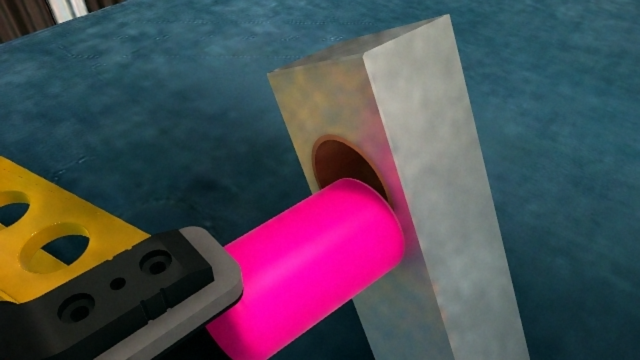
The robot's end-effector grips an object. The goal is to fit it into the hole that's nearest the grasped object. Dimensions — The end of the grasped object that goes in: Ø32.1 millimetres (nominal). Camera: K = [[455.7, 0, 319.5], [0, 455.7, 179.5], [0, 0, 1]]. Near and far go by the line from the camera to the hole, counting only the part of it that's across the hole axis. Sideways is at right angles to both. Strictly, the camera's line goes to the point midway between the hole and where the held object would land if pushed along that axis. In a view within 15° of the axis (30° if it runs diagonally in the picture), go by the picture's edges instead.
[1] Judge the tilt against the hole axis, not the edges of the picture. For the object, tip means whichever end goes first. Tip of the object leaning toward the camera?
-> No

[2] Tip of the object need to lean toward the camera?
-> Yes

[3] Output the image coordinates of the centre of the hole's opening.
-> (349, 188)

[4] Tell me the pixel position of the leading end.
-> (364, 223)

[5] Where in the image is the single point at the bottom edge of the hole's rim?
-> (380, 233)

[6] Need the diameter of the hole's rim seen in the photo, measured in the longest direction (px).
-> 108

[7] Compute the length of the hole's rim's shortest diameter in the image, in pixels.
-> 55

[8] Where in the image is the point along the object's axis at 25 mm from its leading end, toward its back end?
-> (304, 266)

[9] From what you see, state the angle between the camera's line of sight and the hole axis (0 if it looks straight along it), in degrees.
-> 59

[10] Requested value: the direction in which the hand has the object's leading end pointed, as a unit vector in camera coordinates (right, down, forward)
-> [0.72, -0.43, 0.54]

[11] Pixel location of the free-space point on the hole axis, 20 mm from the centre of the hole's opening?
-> (300, 220)

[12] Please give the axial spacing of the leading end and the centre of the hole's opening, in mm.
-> 2

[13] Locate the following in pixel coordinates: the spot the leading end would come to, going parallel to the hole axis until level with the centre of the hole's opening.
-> (368, 220)

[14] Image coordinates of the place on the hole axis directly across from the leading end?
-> (345, 191)

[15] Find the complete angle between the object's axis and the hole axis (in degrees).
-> 4
